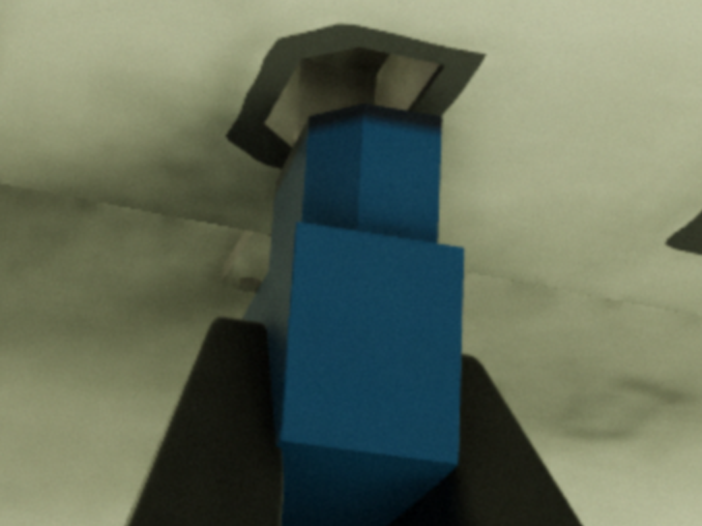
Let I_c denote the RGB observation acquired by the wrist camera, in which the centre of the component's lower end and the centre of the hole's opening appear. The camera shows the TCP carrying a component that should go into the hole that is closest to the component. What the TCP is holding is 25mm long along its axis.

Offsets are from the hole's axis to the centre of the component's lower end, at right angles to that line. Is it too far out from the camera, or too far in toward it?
Too far out from the camera, 1.9 mm.
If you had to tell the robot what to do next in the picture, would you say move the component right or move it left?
I'd say move it left.
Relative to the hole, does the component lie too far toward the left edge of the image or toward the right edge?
It lies too far toward the right edge.
